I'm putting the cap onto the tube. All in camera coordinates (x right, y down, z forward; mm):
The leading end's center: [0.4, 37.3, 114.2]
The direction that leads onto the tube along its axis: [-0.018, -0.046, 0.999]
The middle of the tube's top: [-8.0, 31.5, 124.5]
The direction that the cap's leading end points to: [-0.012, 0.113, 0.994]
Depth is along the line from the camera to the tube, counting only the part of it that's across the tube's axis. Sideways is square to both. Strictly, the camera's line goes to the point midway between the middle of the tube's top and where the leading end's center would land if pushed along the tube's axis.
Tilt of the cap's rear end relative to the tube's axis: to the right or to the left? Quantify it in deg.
1° left
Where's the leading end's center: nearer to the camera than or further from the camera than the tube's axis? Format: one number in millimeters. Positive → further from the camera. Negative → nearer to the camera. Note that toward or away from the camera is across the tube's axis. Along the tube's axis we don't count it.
+5.0
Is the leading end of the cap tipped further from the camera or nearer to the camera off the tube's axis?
further
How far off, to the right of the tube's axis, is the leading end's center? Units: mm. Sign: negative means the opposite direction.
+8.4
